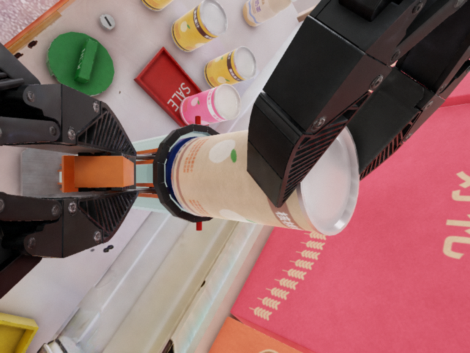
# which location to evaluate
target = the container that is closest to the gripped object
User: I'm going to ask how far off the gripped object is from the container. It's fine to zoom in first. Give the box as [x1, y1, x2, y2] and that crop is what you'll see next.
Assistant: [130, 50, 380, 300]
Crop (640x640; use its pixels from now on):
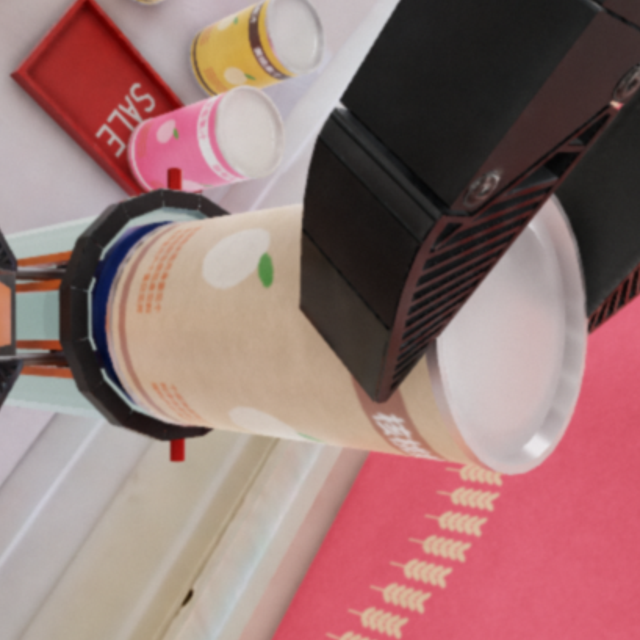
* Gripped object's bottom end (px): (193, 323)
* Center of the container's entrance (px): (182, 314)
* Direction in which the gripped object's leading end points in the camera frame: [-0.70, 0.01, 0.72]
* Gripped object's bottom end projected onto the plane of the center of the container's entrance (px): (174, 323)
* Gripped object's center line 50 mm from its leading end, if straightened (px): (314, 320)

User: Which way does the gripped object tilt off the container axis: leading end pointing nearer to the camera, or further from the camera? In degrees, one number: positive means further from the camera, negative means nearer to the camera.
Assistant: -0.9

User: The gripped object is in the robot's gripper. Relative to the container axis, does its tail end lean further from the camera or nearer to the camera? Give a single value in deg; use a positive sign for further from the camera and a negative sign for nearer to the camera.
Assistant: 0.9

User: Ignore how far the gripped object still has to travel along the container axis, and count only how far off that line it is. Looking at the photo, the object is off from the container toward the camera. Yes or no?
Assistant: Yes
